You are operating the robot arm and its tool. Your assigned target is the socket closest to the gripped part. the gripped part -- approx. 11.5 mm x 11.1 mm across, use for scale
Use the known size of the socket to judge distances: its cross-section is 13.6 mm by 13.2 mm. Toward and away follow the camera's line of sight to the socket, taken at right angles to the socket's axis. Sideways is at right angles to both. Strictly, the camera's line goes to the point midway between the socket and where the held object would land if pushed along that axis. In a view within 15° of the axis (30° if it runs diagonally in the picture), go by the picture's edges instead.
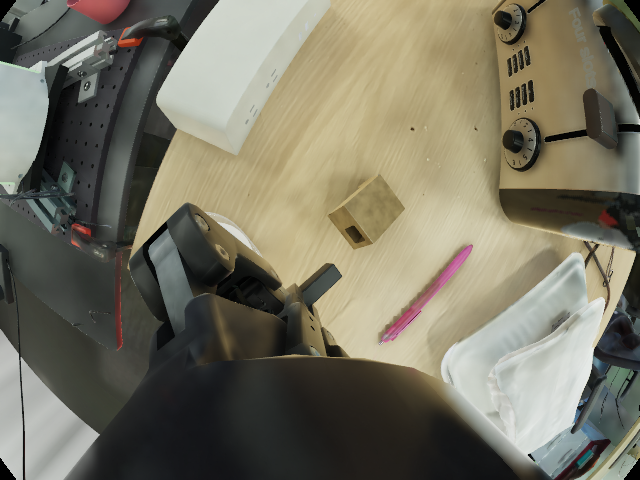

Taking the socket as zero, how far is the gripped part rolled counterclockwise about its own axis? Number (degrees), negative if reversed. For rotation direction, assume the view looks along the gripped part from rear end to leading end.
-8
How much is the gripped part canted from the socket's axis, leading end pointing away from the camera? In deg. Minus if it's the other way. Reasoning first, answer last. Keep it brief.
If it were straight, the gripped part would be seen about 66° from end-on
It's seen about 71° from end-on
Its rear end leans 71 - 66 = 5° farther from the camera, so its leading end points closer to the camera
Final answer: -5
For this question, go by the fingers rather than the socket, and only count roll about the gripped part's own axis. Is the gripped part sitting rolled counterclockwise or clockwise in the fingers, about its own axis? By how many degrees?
7 degrees clockwise
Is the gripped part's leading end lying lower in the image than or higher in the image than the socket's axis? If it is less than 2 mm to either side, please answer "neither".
lower
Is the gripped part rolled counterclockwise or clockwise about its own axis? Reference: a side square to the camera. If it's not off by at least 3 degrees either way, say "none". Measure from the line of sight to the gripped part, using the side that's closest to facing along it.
clockwise
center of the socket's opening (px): (354, 234)
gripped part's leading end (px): (334, 269)
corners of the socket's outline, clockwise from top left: (344, 229), (353, 224), (365, 240), (355, 243)
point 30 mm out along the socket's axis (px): (326, 262)
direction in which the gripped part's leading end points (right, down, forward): [0.71, -0.60, 0.35]
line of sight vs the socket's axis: 57 degrees
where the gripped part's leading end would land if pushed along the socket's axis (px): (361, 241)
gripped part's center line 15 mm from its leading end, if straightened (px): (319, 284)
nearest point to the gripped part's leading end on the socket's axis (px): (327, 261)
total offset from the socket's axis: 6.8 mm
